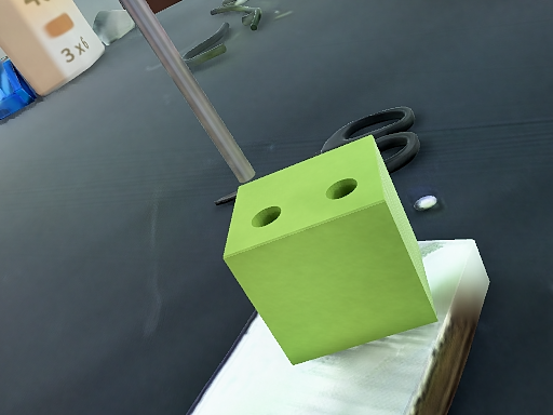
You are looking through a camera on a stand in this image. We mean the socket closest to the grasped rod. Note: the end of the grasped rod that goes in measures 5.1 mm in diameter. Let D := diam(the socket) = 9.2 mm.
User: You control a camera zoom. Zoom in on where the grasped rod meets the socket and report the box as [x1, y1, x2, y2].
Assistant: [160, 90, 320, 250]
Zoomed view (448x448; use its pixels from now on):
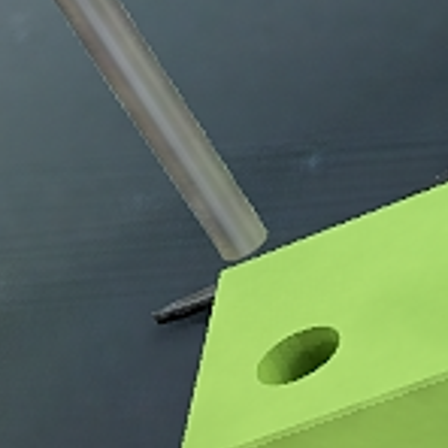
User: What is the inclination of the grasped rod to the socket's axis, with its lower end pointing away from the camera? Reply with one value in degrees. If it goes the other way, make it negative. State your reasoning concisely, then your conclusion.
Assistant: Lower end at [245, 245]
10 mm back along its center line: [192, 163]
If it were straight, that would be at [197, 161]
The difference has a component of 1.0 px further from the camera
At about 3.7 px/mm, that's 1.0 / 3.7 = 0.3 mm
Its upper end leans asin(0.3 / 10) = 2° that way, so its lower end points nearer to the camera
Final answer: -2
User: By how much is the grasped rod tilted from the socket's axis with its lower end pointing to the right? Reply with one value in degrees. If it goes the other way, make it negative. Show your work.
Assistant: Lower end at [245, 245]
10 mm back along its center line: [192, 163]
If it were straight, that would be at [197, 161]
The difference has a component of 5.4 px to the left
At about 10.62 px/mm, that's 5.4 / 10.62 = 0.5 mm
Its upper end leans asin(0.5 / 10) = 3° that way, so its lower end points to the right
Final answer: 3
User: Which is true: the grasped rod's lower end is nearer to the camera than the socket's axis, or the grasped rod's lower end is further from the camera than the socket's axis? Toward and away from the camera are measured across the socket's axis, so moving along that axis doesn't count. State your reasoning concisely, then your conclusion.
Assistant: Lower end at [245, 245], socket at [297, 355]
Gap along the axis ≈ 11.3 mm
Pushed straight in, it lands at [296, 335]
Its miss has a component of 17.9 px further from the camera
Scale that way ≈ 4.69 px/mm
Offset = 17.9 / 4.69 = 3.8 mm
Final answer: Further
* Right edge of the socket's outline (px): [338, 332]
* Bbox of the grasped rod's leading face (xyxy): [223, 229, 268, 262]
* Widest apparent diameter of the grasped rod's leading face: 52 px
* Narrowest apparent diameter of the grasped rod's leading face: 19 px
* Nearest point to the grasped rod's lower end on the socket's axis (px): [245, 264]
